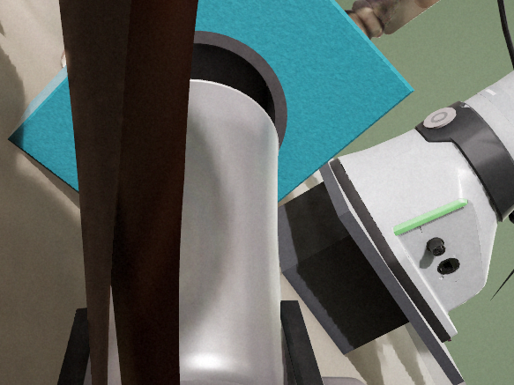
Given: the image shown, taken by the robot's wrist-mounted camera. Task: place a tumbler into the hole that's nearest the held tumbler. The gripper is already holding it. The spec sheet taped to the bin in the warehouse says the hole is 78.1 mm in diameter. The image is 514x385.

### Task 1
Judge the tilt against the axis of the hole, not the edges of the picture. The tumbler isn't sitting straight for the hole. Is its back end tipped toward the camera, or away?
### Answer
Away
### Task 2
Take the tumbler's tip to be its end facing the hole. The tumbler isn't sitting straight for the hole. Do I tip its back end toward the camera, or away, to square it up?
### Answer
Toward
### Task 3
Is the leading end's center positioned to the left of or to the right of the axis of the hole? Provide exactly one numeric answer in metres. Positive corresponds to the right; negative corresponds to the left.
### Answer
-0.004
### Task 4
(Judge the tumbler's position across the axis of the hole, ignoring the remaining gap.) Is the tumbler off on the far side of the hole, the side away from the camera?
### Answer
No
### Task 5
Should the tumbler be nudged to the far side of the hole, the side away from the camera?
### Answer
Yes
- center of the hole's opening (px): (194, 121)
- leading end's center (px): (186, 154)
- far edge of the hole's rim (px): (196, 191)
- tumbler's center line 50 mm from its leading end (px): (189, 252)
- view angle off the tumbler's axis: 43°
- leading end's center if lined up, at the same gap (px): (196, 161)
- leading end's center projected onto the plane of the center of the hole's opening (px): (185, 115)
